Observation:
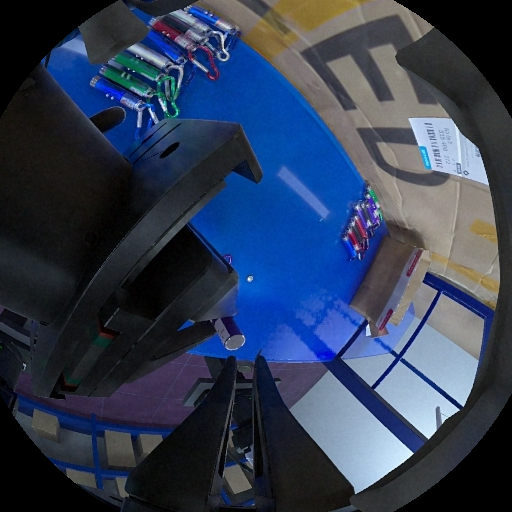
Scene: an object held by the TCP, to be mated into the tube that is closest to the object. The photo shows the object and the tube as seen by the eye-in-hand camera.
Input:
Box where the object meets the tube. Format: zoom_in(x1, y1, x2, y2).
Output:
zoom_in(200, 300, 300, 400)
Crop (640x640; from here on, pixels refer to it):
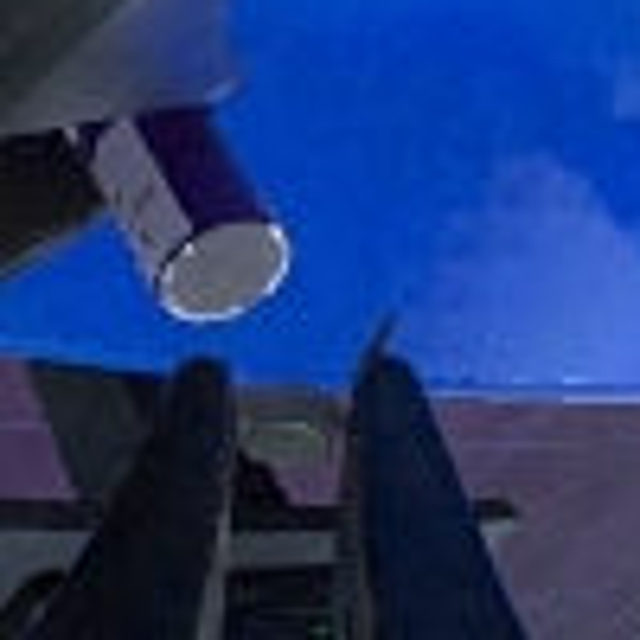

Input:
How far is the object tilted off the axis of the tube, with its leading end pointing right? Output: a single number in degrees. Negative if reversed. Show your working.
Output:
Leading end at (289, 411)
10 mm back along its center line: (282, 510)
If it were straight, that would be at (343, 502)
The difference has a component of 56.3 px left
At about 12.81 px/mm, that's 56.3 / 12.81 = 4.4 mm
Its rear end leans asin(4.4 / 10) = 26° that way, so its leading end points right
Answer: 26

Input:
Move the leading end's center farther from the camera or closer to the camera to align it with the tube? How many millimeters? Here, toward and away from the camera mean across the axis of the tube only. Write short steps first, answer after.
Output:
Leading end at (289, 411), tube at (226, 272)
Gap along the axis ≈ 13.5 mm
Pushed straight in, it lands at (226, 300)
Its miss has a component of 25.2 px farther from the camera
Scale that way ≈ 6.83 px/mm
Offset = 25.2 / 6.83 = 3.7 mm
Answer: closer, 3.7 mm

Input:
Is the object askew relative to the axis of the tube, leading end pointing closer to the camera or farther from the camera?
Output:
farther
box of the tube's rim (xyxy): [168, 227, 282, 314]
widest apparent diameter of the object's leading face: 107 px
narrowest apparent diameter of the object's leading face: 59 px
